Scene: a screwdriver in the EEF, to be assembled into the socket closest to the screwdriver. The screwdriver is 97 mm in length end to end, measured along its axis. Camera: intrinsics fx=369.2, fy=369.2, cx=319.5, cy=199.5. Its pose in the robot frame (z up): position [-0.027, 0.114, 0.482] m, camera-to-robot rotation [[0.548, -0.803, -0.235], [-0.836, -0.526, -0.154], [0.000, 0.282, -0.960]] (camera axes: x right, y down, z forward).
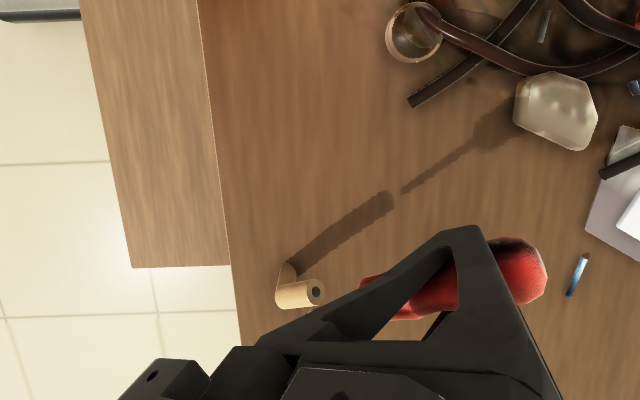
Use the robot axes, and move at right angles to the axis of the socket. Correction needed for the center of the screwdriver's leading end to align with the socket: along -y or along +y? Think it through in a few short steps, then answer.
Move down in the image ≈ -9.9 mm, along [-0.64, -0.56, 0.52]
Move farther from the camera ≈ 8.6 mm, along [0.14, -0.76, -0.63]
y: -9.9 × -0.56 + 8.6 × -0.76 = -1.0 mm
So: -y
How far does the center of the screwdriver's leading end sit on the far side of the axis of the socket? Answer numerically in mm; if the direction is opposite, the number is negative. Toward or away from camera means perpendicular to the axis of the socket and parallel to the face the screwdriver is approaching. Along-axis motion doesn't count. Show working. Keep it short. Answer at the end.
Leading end at [306, 315], socket at [316, 292]
Gap along the axis ≈ 0.8 mm
Pushed straight in, it lands at [304, 315]
Its miss has a component of 13.7 px closer to the camera
Scale that way ≈ 1.59 px/mm
Offset = 13.7 / 1.59 = 8.6 mm
So: -8.6
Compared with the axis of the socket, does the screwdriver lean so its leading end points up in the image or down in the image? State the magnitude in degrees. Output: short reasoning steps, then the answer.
Leading end at [306, 315]
50 mm back along its center line: [404, 293]
If it were straight, that would be at [398, 307]
The difference has a component of 12.7 px up in the image
At about 2.85 px/mm, that's 12.7 / 2.85 = 4.5 mm
Its rear end leans asin(4.5 / 50) = 5° that way, so its leading end points down in the image
So: down, 5°
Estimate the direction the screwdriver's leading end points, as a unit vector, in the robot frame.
[-0.82, 0.37, -0.44]
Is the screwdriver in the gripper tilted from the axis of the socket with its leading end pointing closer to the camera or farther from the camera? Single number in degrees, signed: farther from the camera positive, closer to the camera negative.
-7
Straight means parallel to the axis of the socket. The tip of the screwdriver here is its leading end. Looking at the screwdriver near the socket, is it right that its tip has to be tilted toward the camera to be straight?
No
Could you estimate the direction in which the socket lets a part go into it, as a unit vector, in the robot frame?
[-0.75, 0.33, -0.57]
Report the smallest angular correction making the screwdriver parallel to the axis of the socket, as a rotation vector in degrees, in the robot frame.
[-4, -8, 0]
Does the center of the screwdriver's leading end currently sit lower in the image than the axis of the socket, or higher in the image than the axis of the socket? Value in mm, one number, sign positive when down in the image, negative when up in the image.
9.9
